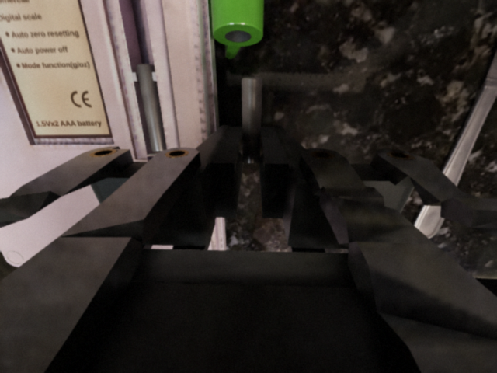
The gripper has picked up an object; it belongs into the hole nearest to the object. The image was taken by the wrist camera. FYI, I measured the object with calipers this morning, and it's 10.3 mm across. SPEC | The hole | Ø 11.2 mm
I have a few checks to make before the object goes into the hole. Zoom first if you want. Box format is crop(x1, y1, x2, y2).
crop(150, 0, 330, 180)
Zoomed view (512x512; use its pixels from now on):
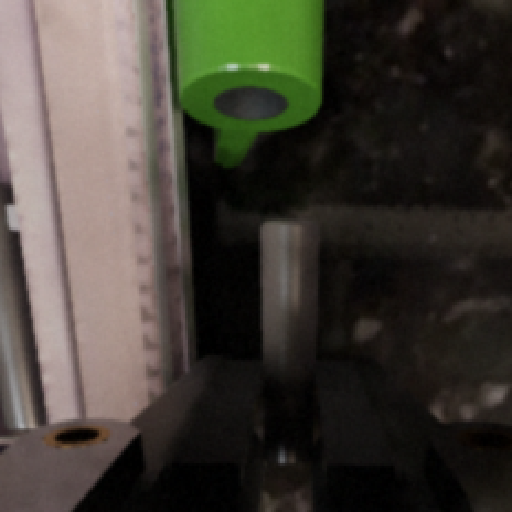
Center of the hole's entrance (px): (251, 104)
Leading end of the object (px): (290, 221)
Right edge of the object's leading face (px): (319, 221)
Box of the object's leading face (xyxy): [261, 218, 319, 224]
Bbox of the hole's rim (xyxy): [217, 88, 284, 118]
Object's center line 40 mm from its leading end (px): (288, 443)
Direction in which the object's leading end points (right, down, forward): [0.00, -0.90, -0.43]
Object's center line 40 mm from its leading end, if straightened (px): (290, 448)
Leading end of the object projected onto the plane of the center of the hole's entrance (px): (290, 99)
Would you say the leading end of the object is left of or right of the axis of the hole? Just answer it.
Right
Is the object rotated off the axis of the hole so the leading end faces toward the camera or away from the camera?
Toward
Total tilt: 7 degrees
